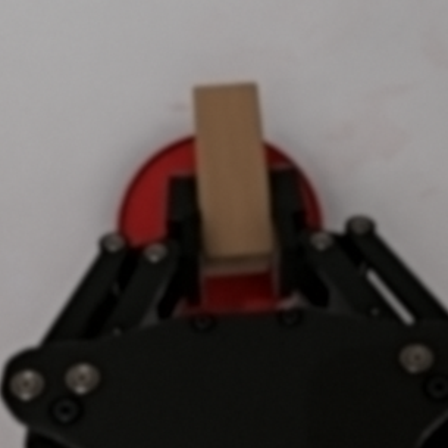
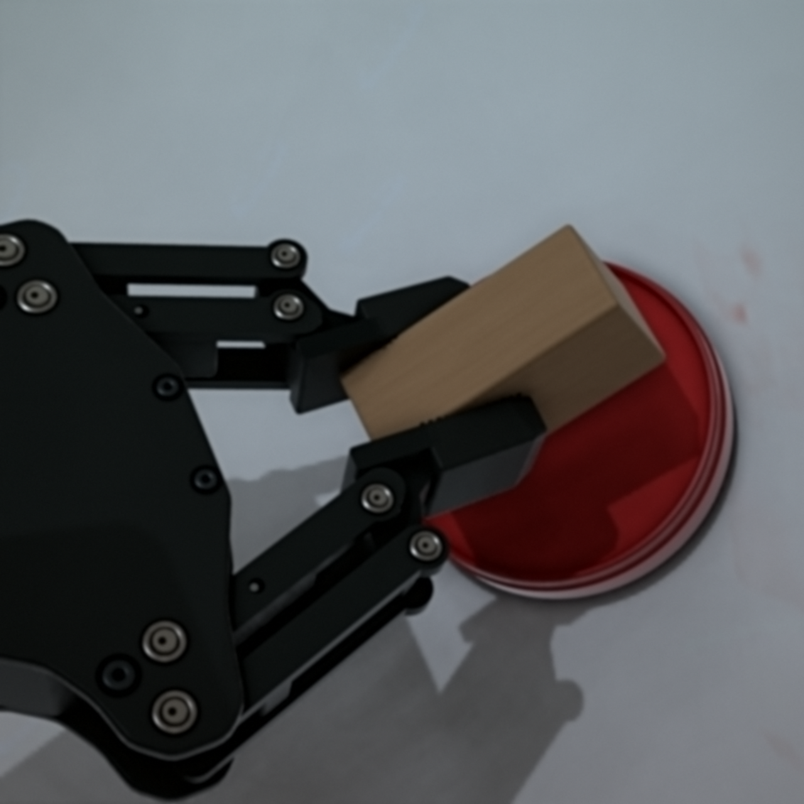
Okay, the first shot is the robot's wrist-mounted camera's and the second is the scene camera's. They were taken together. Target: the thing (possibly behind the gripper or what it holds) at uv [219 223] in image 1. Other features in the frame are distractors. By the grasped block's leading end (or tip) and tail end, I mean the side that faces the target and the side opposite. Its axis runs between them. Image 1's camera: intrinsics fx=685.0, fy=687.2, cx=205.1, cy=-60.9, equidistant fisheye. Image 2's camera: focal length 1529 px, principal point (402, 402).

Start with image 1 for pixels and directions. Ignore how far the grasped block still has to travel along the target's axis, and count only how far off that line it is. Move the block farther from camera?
No
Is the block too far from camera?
Yes
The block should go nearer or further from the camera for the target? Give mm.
Nearer, 2.6 mm.
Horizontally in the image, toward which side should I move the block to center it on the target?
The left.
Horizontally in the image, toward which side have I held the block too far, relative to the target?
The right.
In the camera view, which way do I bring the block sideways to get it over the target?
To the left
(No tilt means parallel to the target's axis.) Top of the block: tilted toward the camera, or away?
Toward
